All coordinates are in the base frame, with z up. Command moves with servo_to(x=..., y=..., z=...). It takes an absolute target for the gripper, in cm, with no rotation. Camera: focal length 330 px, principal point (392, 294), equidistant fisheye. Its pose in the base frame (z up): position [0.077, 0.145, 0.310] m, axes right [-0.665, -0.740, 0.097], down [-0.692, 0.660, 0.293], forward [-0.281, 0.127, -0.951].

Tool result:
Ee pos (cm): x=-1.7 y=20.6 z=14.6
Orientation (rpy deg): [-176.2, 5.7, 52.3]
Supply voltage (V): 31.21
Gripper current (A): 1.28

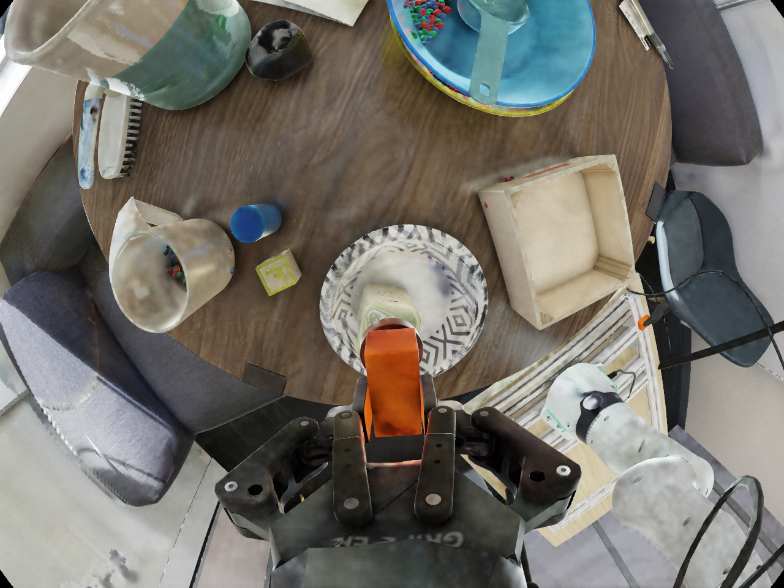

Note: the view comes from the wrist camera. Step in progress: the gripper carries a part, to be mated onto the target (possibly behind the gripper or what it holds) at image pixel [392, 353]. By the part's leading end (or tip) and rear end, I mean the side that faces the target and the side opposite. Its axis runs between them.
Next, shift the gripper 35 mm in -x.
servo_to(x=-5.2, y=20.6, z=14.6)
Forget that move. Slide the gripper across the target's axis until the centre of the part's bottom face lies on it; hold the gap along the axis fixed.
servo_to(x=-1.5, y=20.4, z=14.6)
